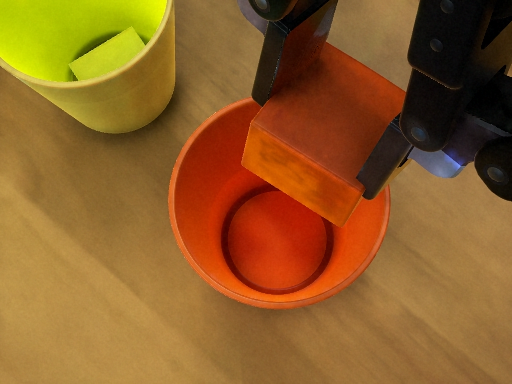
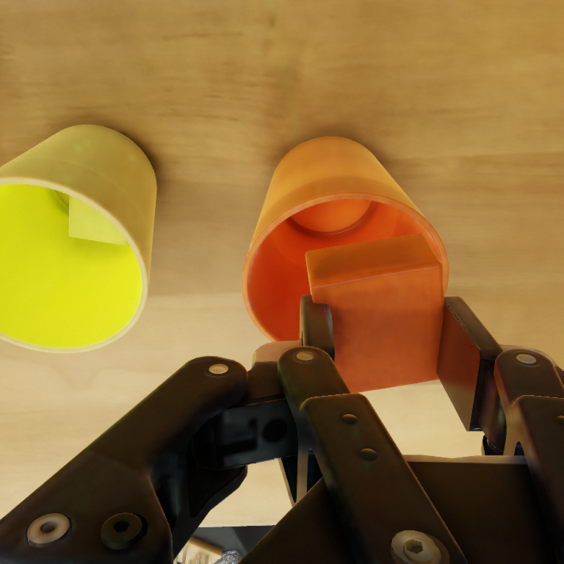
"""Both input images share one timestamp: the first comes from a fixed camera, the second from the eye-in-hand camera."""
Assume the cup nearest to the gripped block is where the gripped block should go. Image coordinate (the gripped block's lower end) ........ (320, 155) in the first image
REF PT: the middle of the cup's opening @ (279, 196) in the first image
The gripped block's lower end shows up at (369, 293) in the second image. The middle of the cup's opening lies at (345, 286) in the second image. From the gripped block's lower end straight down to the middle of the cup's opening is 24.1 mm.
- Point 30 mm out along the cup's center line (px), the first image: (280, 172)
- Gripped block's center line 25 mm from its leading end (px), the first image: (338, 115)
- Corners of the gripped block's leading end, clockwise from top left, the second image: (303, 250), (422, 231), (430, 334), (319, 350)
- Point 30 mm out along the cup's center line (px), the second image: (354, 338)
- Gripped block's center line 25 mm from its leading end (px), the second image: (381, 328)
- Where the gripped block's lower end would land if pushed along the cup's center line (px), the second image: (360, 254)
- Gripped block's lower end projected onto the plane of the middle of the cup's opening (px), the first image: (315, 176)

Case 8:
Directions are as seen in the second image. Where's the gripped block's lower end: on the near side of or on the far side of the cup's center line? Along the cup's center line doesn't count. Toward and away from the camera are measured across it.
Near side

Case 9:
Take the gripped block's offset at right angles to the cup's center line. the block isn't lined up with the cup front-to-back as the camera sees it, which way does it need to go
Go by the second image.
back, away from the camera

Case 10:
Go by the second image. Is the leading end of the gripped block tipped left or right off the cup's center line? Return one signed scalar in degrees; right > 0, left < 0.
-2

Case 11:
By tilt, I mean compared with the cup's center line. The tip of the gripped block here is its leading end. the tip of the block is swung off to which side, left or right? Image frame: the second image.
left

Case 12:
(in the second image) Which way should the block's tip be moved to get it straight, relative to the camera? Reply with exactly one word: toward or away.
toward

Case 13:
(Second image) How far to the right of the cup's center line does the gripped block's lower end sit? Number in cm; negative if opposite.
0.77

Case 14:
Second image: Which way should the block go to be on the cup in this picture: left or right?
left

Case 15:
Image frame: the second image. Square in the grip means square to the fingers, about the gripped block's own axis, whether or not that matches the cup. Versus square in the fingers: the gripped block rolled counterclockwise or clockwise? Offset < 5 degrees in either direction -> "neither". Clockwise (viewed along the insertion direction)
Counterclockwise
